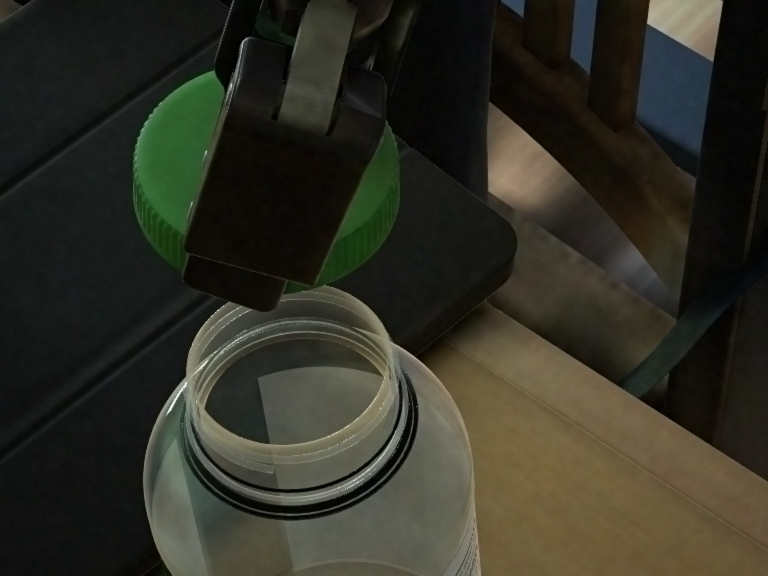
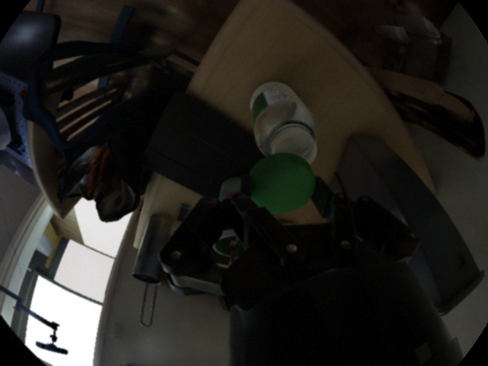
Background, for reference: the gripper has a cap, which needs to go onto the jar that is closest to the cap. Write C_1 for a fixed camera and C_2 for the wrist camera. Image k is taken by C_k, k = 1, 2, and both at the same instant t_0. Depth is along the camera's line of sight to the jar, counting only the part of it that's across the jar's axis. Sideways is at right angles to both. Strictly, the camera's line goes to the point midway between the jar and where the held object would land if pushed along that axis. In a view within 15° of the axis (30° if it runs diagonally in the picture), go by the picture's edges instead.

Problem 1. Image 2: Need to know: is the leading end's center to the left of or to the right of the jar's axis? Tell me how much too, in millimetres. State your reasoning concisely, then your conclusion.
Leading end at (281, 181), jar at (295, 154)
Gap along the axis ≈ 36.0 mm
Pushed straight on, it lands at (275, 158)
Its miss has a component of 20.5 px to the left
Scale that way ≈ 0.96 px/mm
Offset = 20.5 / 0.96 = 21.4 mm
Answer: Left, 21.4 mm
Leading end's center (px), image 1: (266, 190)
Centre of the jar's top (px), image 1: (289, 363)
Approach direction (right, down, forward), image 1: [0.07, 0.61, 0.79]
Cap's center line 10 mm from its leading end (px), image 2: (282, 189)
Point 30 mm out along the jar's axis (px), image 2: (302, 173)
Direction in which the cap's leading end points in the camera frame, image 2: [0.01, -0.61, 0.79]
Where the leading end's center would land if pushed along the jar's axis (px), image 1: (283, 289)
